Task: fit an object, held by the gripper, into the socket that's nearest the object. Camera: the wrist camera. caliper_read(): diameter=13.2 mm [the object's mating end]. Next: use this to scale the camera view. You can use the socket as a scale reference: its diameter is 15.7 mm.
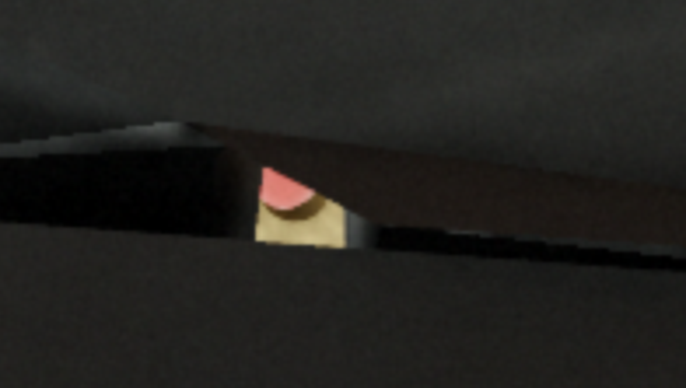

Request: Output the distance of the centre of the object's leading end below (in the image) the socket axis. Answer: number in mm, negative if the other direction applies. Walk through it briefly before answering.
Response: Leading end at (283, 177), socket at (293, 178)
Gap along the axis ≈ 30.8 mm
Pushed straight in, it lands at (278, 202)
Its miss has a component of 24.6 px down in the image
Scale that way ≈ 5.49 px/mm
Offset = 24.6 / 5.49 = 4.5 mm
Answer: 4.5
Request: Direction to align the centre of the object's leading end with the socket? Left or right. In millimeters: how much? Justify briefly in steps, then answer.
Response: Leading end at (283, 177), socket at (293, 178)
Gap along the axis ≈ 30.8 mm
Pushed straight in, it lands at (278, 202)
Its miss has a component of 15.3 px left
Scale that way ≈ 4.99 px/mm
Offset = 15.3 / 4.99 = 3.1 mm
Answer: right, 3.1 mm
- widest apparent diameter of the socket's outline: 86 px
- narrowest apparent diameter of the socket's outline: 78 px
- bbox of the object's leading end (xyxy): [250, 144, 317, 211]
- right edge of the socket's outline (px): (333, 178)
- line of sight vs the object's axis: 26 degrees
